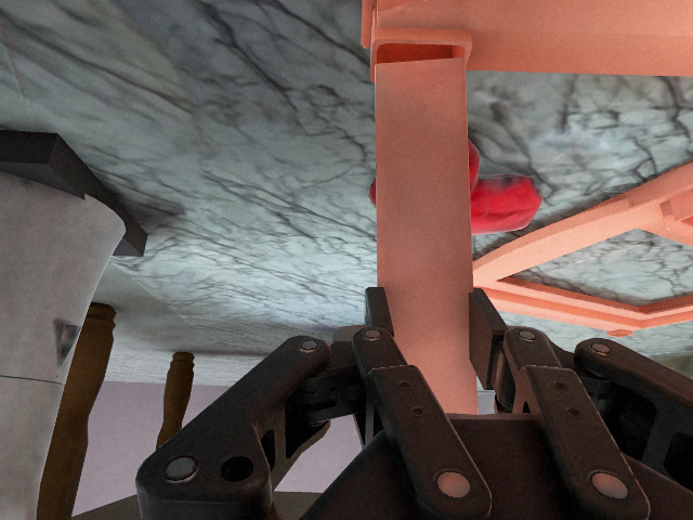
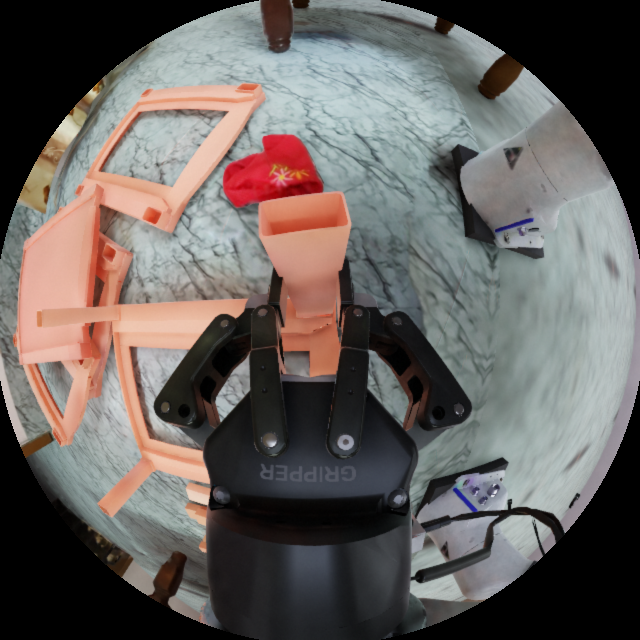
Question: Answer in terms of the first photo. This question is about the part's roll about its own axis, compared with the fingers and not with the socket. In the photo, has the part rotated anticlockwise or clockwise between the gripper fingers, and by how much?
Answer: It has rotated 7.6° anticlockwise between the fingers.

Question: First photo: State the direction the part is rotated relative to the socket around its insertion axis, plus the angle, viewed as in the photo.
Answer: counterclockwise, 7.1°

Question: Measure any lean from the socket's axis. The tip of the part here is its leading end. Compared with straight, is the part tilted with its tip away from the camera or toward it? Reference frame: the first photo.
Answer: It's tilted with its tip toward the camera.

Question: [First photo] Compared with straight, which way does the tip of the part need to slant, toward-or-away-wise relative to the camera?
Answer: Away from the camera
